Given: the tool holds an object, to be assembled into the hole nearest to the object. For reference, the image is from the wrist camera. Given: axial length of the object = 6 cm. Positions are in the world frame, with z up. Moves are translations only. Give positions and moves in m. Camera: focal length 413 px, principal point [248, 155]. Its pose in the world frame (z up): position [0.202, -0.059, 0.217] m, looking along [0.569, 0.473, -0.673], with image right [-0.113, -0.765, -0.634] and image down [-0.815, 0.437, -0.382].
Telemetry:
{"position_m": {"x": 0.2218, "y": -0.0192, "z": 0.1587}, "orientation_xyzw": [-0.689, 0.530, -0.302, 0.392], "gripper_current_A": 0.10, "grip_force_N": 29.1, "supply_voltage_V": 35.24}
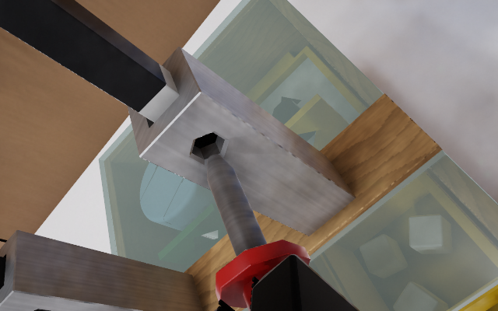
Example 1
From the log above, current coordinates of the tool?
{"x": 0.2218, "y": -0.0192, "z": 0.1587}

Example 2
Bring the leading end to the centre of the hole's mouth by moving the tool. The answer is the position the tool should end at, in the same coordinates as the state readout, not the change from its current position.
{"x": 0.2266, "y": -0.0168, "z": 0.1573}
